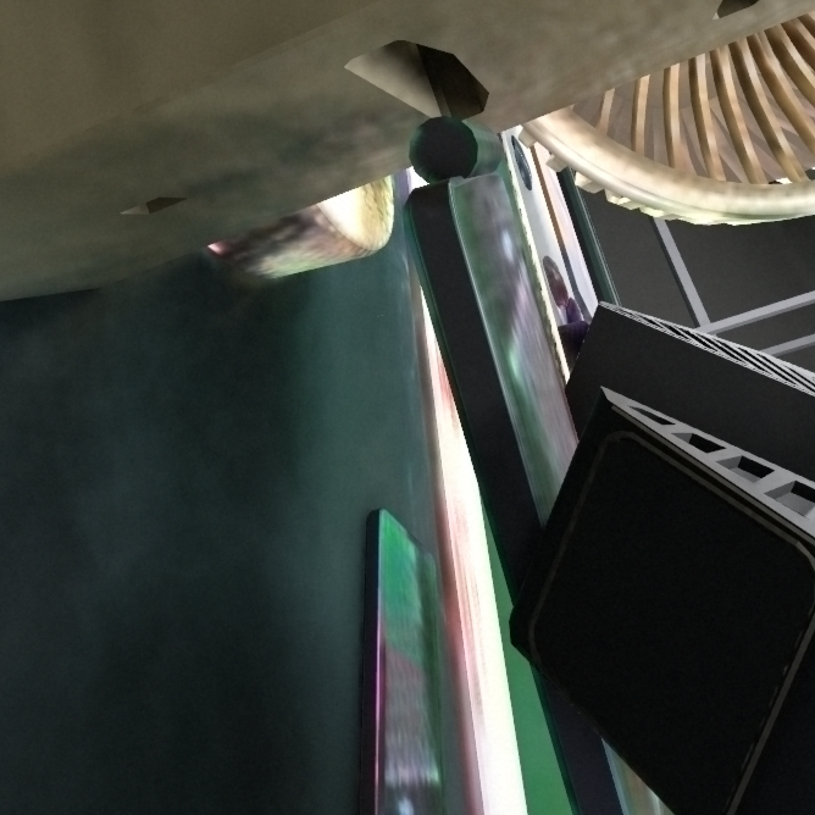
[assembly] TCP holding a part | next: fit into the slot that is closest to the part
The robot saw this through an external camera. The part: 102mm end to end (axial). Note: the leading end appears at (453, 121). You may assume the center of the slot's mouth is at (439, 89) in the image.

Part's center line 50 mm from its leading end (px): (550, 461)
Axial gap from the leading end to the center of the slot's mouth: 5.0 mm
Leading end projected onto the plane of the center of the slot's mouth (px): (441, 89)
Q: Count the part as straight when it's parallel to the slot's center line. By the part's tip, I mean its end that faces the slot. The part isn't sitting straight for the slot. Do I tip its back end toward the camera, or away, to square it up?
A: Toward
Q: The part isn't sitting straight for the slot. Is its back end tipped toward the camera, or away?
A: Away
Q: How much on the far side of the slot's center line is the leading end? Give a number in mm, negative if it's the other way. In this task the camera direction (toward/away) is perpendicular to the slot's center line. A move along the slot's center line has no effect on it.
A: 0.1
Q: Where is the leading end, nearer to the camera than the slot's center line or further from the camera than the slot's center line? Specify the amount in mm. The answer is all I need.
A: Further, 0.1 mm
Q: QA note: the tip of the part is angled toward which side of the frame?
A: Right
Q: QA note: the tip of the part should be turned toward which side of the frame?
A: Left
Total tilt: 7°
